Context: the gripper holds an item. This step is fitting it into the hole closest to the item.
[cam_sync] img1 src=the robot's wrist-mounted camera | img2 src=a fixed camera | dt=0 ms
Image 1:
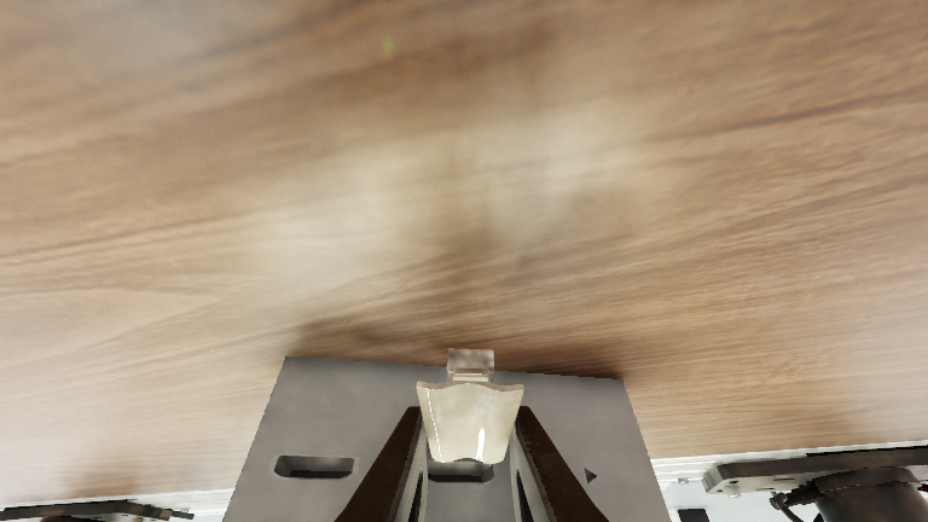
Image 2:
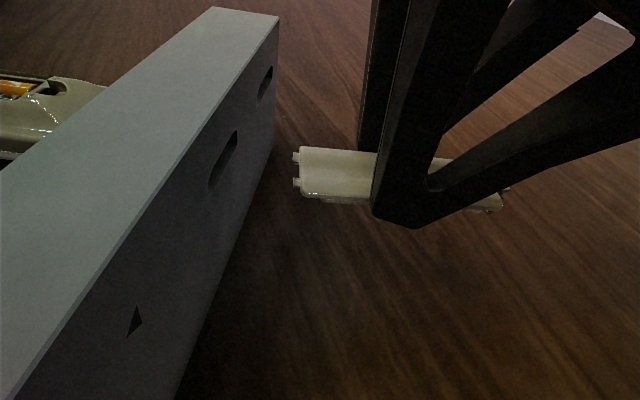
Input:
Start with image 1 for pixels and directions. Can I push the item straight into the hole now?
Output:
No. Swing the item's tail end 9 degrees to the right, pivoting on its leading end. Turn it 2 degrees anticlockwise, as seen from its tail end. Then push it straight in.

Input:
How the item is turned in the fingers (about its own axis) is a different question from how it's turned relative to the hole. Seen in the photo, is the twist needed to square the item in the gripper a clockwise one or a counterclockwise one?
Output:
It's a counterclockwise twist.
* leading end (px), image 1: [467, 458]
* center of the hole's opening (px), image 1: [459, 471]
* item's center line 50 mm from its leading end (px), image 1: [469, 394]
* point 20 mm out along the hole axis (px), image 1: [468, 457]
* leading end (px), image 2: [292, 169]
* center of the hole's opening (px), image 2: [224, 159]
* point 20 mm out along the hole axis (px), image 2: [295, 170]
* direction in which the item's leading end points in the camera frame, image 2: [-0.99, -0.07, -0.13]
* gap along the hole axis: 19.1 mm
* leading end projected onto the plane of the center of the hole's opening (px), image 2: [224, 158]
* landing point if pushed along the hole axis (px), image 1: [458, 471]
